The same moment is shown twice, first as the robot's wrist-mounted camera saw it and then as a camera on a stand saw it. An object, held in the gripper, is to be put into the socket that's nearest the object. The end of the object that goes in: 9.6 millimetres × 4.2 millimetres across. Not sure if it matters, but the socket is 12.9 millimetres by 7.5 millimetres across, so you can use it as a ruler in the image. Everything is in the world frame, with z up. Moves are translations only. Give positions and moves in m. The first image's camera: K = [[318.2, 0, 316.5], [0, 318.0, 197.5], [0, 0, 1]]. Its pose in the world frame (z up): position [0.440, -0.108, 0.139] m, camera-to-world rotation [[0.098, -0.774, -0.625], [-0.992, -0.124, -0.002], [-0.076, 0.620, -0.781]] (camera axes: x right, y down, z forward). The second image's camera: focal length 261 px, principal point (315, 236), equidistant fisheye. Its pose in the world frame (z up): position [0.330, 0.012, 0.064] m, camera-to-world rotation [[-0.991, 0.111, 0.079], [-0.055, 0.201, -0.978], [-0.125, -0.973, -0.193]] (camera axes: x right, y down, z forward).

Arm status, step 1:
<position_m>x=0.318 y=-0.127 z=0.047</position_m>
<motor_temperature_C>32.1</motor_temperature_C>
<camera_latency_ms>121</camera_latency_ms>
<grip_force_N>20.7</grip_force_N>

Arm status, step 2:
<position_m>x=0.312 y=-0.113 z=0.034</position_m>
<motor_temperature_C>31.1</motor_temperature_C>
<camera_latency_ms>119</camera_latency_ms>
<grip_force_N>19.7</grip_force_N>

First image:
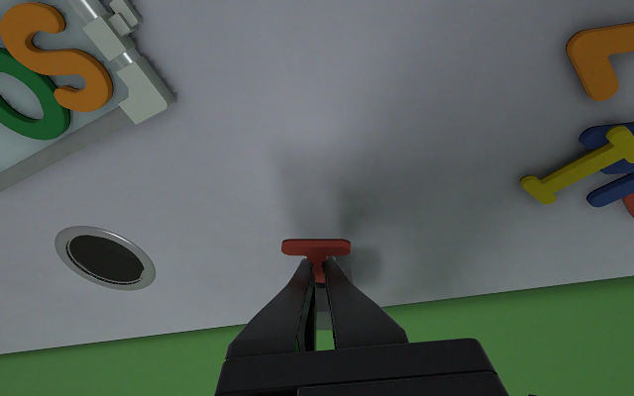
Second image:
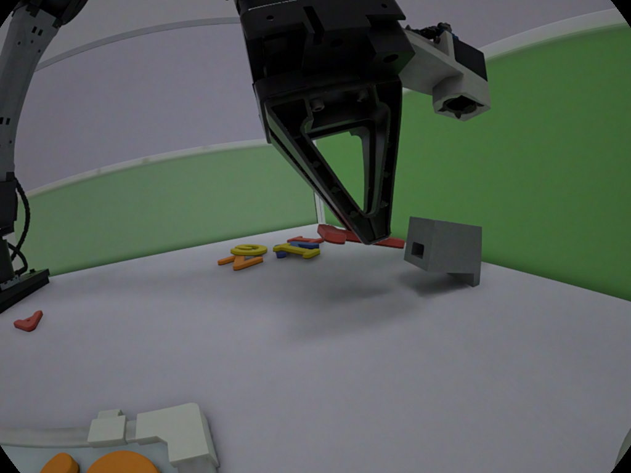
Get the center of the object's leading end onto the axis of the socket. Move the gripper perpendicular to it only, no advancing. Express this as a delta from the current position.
x=0.001 y=-0.002 z=-0.003
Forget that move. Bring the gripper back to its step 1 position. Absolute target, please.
x=0.318 y=-0.127 z=0.047
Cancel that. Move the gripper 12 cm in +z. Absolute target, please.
x=0.312 y=-0.113 z=0.154
